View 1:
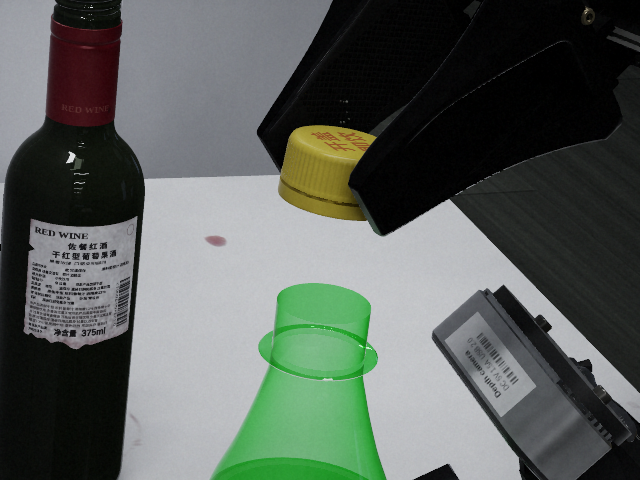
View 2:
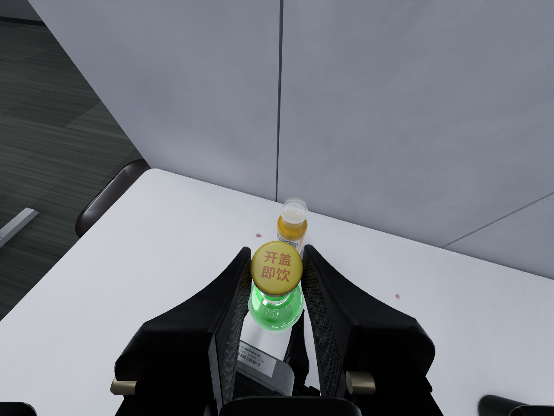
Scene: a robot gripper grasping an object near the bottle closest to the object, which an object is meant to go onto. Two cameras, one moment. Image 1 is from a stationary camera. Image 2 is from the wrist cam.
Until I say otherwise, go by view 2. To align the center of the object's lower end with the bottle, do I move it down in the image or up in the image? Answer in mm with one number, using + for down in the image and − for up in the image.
+0.4
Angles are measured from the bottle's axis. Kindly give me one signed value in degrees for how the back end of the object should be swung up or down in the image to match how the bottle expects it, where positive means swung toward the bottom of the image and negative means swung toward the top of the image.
-6°
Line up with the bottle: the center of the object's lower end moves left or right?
Left
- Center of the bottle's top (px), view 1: [324, 303]
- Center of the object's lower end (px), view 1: [333, 200]
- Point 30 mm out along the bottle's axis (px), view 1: [336, 202]
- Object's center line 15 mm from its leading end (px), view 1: [344, 148]
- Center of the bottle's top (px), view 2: [275, 282]
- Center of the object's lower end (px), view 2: [276, 270]
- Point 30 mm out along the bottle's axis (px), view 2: [275, 271]
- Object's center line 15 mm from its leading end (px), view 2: [276, 266]
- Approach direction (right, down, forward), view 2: [-0.01, 0.55, 0.84]
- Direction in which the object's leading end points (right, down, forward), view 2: [-0.02, 0.45, 0.89]
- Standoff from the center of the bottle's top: 30.2 mm
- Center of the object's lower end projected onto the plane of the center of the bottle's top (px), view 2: [276, 281]
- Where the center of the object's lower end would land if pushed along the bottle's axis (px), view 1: [321, 302]
